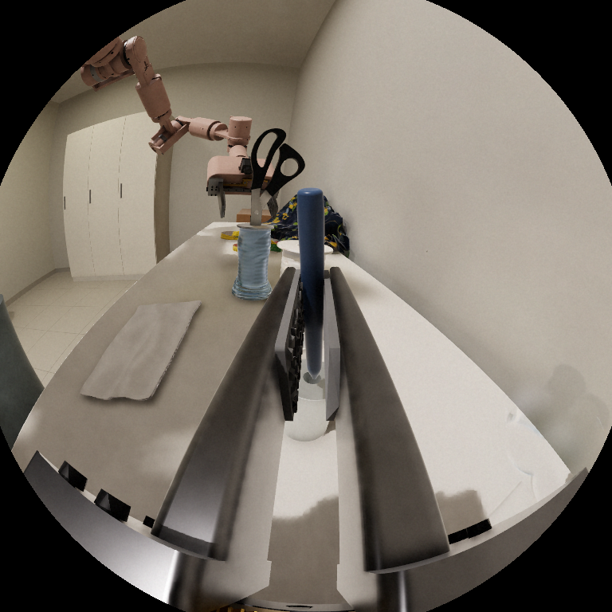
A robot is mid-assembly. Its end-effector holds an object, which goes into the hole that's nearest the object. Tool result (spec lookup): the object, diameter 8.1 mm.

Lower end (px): (314, 378)
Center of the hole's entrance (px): (312, 377)
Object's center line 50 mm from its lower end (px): (313, 315)
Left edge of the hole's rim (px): (303, 375)
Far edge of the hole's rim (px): (313, 371)
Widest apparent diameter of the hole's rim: 18 px
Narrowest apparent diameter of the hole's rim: 12 px
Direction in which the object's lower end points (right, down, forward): [0.04, 0.75, 0.66]
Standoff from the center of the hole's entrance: 7.3 mm
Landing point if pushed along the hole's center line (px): (312, 387)
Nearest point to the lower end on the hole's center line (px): (313, 369)
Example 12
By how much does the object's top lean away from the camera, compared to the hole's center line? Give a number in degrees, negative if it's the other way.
-16
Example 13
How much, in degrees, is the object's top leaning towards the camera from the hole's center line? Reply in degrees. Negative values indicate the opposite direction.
+16
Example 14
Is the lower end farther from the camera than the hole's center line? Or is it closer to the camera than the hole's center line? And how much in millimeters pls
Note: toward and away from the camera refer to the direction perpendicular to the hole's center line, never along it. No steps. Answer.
Closer, 8.3 mm
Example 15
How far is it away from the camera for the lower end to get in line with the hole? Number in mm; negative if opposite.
+8.3
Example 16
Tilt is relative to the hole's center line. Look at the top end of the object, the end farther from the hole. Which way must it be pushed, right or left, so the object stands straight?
Right
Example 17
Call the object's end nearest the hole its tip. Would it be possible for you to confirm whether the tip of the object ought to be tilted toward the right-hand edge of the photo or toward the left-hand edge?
It ought to be tilted toward the left-hand edge.
